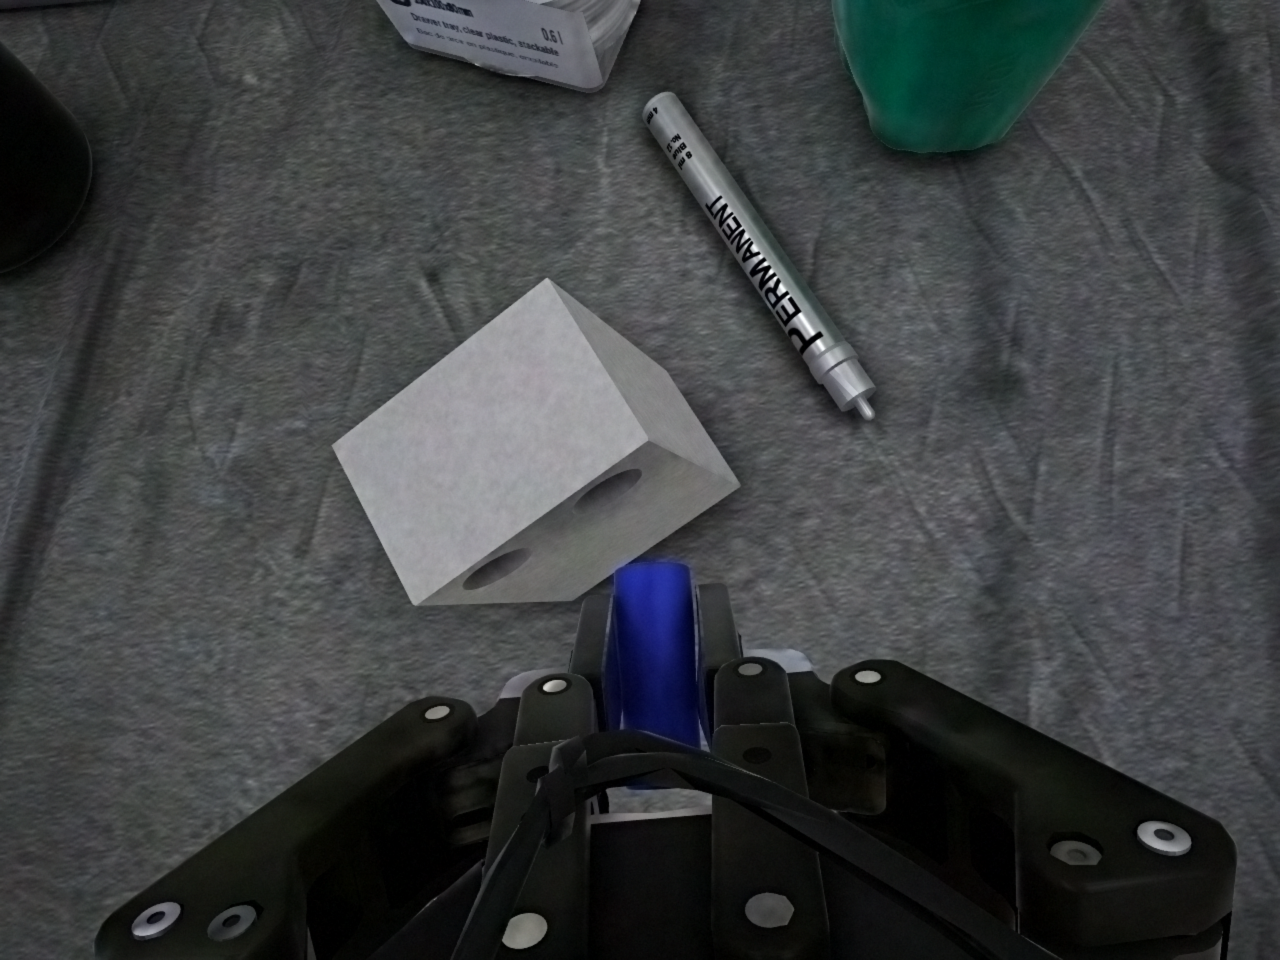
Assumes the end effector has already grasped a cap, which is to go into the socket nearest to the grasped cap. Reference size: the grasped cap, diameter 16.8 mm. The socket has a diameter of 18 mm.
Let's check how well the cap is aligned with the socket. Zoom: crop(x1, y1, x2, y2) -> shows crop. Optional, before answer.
crop(460, 390, 920, 850)
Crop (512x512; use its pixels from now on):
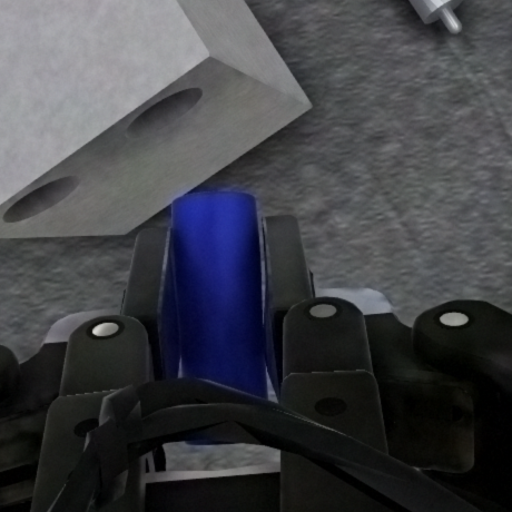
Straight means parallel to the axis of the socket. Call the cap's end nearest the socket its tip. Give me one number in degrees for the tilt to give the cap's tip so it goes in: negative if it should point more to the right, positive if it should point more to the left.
+27°
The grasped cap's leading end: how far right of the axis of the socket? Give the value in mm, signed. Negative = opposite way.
-0.3
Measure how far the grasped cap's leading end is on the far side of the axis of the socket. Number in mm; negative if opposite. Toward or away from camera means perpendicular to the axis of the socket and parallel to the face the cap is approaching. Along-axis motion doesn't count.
-0.2
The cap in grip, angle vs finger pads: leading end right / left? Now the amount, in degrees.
right, 1°
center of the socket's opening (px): (164, 113)
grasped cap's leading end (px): (213, 198)
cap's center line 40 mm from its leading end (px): (226, 411)
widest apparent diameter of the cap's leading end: 85 px
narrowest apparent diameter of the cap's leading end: 15 px
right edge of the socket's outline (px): (202, 90)
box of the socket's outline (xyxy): [125, 87, 202, 138]
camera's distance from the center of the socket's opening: 20.2 cm
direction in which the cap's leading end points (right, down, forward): [-0.06, -0.96, 0.27]
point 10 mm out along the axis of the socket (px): (189, 154)
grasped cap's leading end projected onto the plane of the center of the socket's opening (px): (162, 114)
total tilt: 27°
